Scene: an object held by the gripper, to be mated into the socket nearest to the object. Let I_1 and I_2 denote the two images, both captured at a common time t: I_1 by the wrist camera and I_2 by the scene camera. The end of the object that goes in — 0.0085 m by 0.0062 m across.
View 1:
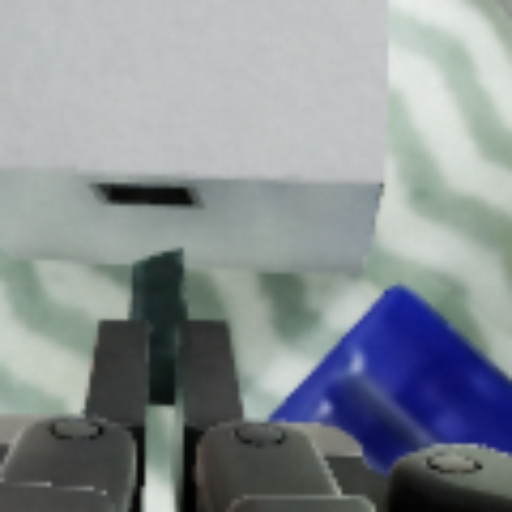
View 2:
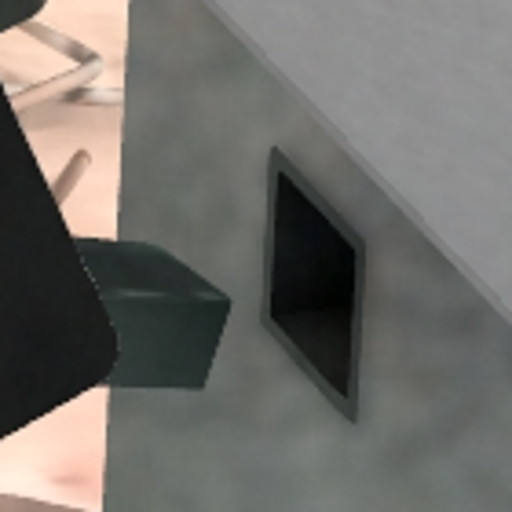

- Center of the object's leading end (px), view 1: [168, 256]
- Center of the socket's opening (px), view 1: [146, 195]
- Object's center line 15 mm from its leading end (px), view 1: [160, 358]
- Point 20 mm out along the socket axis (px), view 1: [136, 339]
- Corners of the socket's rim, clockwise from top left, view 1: [96, 184], [188, 187], [194, 206], [108, 202]
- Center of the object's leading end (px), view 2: [206, 327]
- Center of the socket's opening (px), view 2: [312, 284]
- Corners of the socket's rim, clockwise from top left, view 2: [277, 165], [358, 252], [347, 404], [268, 315]
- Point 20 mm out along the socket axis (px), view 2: [2, 326]
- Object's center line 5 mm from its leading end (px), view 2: [132, 320]
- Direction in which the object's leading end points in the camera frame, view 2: [0.87, 0.12, 0.47]
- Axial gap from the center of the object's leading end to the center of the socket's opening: 8 mm
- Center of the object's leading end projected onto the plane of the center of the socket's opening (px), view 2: [335, 310]
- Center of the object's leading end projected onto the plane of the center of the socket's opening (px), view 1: [172, 196]
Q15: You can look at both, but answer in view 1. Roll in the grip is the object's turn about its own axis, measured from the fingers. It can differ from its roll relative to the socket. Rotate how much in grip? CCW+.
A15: -3.8°
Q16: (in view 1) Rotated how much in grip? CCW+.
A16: +3.8°
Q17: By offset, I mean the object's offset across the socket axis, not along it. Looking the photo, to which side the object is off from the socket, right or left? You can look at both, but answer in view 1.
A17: Right
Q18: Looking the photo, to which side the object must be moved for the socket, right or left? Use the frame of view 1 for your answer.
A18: Left
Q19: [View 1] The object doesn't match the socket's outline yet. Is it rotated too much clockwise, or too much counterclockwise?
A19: It's rotated too much clockwise.
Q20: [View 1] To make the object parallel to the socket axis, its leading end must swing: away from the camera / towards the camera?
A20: Towards
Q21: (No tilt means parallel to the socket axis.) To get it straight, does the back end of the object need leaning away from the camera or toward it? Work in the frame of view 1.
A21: Away from the camera
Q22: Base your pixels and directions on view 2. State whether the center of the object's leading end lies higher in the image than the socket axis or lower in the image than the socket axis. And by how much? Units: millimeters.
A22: 2 mm lower
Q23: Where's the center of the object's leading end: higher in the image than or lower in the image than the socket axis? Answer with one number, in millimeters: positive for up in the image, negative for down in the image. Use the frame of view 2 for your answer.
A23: -2
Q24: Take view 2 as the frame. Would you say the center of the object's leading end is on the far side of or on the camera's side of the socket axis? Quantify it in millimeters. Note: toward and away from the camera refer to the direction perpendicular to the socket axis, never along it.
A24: 3 mm to the camera's side
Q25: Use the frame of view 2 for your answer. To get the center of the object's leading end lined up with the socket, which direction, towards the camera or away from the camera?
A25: Away
